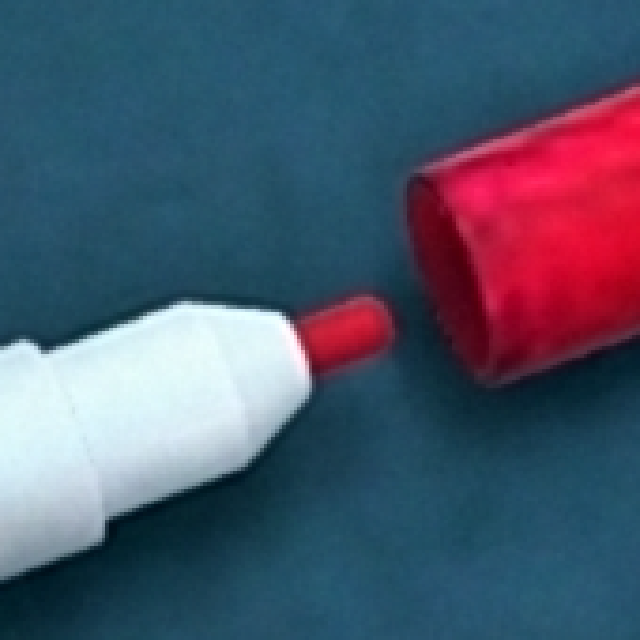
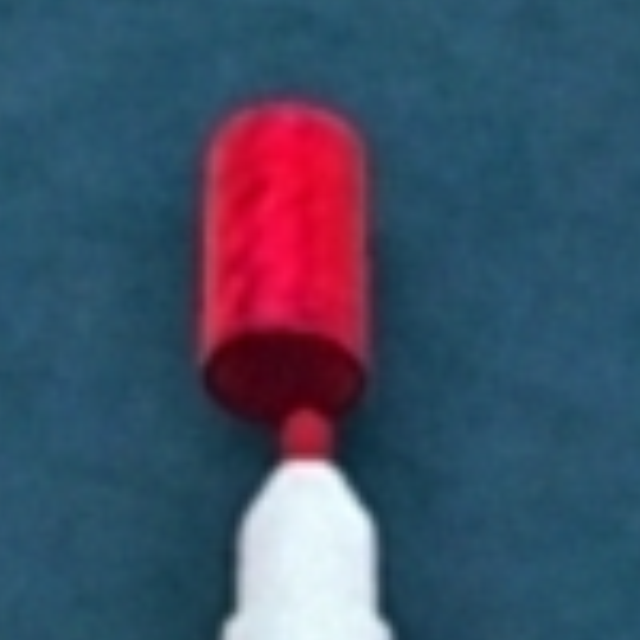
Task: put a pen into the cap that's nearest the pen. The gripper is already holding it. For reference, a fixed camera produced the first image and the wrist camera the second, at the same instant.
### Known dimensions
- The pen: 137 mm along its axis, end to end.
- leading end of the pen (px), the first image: (388, 319)
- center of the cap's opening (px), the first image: (449, 281)
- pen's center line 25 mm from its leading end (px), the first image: (49, 446)
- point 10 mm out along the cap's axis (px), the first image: (315, 331)
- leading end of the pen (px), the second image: (307, 417)
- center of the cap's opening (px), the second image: (284, 380)
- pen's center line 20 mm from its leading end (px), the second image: (307, 599)
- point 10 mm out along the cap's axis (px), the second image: (282, 465)
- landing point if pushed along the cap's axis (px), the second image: (307, 371)
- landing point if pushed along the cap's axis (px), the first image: (462, 291)
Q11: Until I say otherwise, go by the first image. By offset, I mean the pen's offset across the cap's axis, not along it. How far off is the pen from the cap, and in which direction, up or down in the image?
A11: 1.0 mm down
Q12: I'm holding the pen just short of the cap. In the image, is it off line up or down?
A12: down
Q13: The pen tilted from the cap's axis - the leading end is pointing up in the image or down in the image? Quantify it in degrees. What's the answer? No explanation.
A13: 0°
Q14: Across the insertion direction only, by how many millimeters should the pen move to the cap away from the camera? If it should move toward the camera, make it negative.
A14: +2.5 mm
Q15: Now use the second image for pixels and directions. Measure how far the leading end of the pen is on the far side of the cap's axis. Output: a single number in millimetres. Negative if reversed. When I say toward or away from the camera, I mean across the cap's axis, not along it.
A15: -1.6
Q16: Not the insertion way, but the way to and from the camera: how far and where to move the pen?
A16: 1.6 mm farther from the camera
